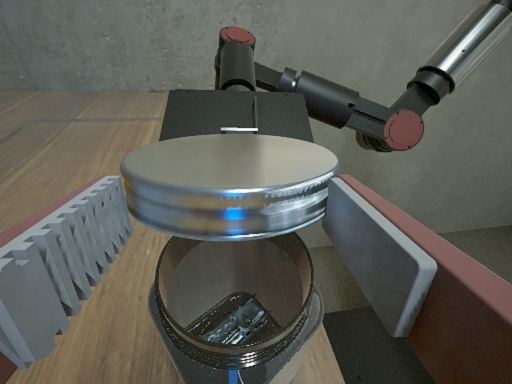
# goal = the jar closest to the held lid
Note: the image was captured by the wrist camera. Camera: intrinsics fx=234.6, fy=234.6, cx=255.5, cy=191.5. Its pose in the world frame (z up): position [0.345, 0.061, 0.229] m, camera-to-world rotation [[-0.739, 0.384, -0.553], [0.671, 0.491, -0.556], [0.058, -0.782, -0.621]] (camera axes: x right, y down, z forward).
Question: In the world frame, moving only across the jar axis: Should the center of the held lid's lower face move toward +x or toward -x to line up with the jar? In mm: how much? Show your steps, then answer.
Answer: Move to the right ≈ 0.6 mm, along [-0.78, 0.63, 0.00]
Move further from the camera ≈ -11.1 mm, along [-0.63, -0.78, 0.00]
x: 0.6 × -0.78 + -11.1 × -0.63 = 6.5 mm
=> 6.5 mm +x

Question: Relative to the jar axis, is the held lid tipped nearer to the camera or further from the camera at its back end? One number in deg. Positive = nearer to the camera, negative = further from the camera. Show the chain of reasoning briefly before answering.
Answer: If it were straight, the held lid would be seen about 53° from end-on
It's seen about 68° from end-on
Its back end leans 68 - 53 = 15° further from the camera, so its bottom points nearer to the camera
=> -15

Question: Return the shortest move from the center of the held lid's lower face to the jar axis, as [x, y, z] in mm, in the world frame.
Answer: [6.5, 9.0, 0.0]

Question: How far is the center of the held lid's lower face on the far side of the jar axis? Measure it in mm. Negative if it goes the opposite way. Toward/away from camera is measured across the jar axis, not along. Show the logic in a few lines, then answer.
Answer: Bottom at (236, 186), jar at (236, 260)
Gap along the axis ≈ 37.3 mm
Pushed straight on, it lands at (235, 242)
Its miss has a component of 17.7 px further from the camera
Scale that way ≈ 1.6 px/mm
Offset = 17.7 / 1.6 = 11.1 mm
=> 11.1

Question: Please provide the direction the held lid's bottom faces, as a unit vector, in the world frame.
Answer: [0.14, 0.22, -0.96]

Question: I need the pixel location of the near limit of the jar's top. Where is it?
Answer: (236, 349)

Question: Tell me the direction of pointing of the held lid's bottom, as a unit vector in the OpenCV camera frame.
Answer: [-0.01, 0.92, 0.40]

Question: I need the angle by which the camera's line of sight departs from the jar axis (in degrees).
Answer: 35
